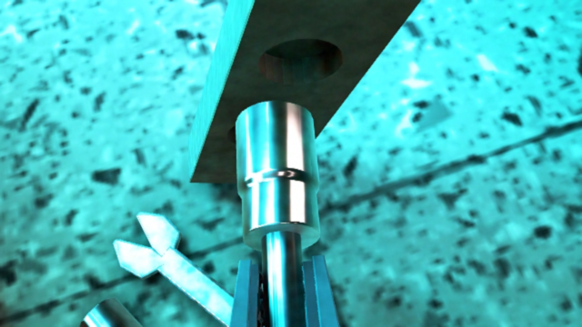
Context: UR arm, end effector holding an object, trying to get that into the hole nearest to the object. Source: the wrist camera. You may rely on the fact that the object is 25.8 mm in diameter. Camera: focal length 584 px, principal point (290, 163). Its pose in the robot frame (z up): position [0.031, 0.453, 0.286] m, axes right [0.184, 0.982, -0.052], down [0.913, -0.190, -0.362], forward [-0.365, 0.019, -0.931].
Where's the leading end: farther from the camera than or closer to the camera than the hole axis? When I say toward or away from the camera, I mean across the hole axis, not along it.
farther
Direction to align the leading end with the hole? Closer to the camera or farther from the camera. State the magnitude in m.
0.0106 m closer
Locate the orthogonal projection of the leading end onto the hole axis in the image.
(305, 104)
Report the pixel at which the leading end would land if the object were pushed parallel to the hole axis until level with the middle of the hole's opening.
(271, 82)
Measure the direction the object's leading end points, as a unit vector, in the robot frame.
[-0.98, 0.11, -0.14]
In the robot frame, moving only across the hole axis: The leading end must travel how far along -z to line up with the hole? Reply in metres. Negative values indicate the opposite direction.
-0.0105
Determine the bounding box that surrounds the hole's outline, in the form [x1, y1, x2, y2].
[257, 38, 343, 84]
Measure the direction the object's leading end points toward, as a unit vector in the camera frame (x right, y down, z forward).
[-0.07, -0.87, 0.49]
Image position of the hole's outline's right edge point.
(343, 58)
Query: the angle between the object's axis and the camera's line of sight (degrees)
57
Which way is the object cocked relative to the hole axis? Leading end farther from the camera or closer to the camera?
farther
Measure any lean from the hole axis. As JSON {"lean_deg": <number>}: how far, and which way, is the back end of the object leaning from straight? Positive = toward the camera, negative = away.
{"lean_deg": 8}
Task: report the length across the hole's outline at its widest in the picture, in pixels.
87
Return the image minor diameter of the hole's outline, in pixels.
45
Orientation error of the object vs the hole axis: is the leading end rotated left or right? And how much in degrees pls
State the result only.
1 degree right
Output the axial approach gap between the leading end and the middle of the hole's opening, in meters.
0.0153
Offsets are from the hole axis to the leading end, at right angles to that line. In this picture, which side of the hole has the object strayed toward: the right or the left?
It has strayed toward the left.
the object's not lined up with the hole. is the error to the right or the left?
to the left
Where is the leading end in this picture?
(274, 122)
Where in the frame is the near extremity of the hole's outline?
(299, 38)
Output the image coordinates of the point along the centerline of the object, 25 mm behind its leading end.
(278, 188)
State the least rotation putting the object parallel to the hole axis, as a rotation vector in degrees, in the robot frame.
[1, 8, 1]
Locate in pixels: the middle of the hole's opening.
(300, 63)
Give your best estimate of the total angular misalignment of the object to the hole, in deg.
8
